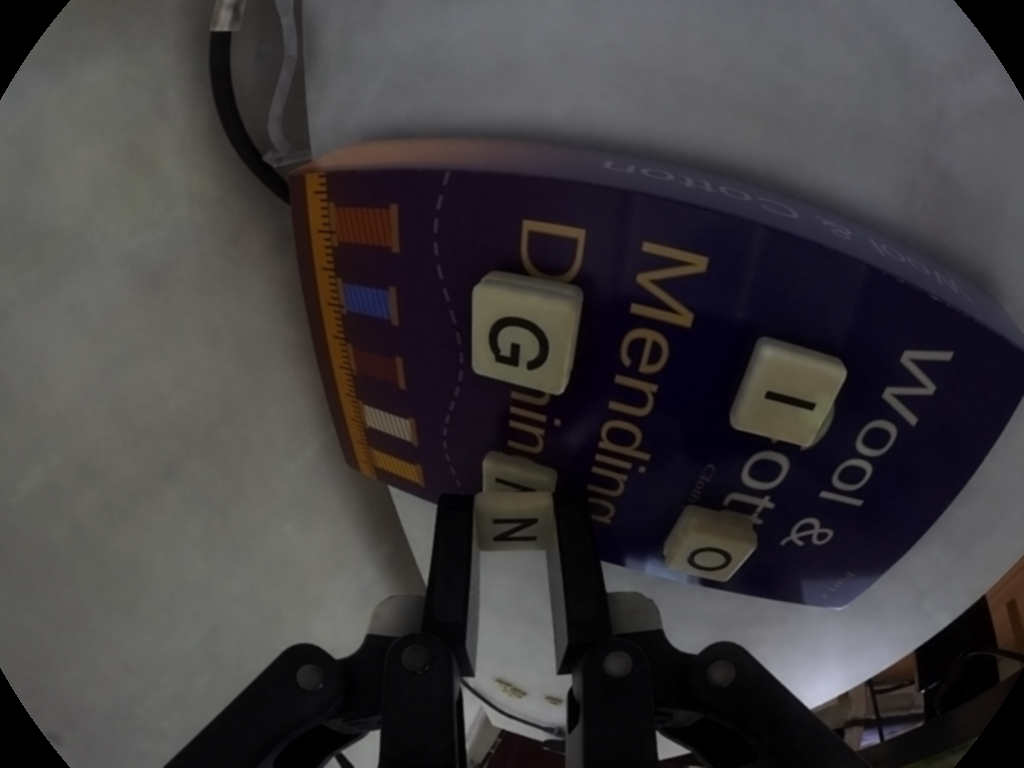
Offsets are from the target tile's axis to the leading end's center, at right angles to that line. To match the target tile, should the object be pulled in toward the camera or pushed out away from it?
Pulled in
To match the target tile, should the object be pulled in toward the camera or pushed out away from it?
Pulled in
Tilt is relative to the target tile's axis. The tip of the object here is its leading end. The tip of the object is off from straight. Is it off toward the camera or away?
away
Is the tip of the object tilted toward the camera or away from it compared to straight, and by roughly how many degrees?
Away from the camera, 11°
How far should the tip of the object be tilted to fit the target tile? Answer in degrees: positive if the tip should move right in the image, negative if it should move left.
+20°
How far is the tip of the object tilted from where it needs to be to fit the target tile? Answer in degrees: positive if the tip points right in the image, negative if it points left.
-20°
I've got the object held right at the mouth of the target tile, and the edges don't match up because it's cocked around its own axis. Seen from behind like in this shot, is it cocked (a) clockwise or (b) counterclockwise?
b
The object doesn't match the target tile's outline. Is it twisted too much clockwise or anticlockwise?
anticlockwise
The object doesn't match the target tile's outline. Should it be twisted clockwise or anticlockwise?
clockwise
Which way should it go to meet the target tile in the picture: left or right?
Left
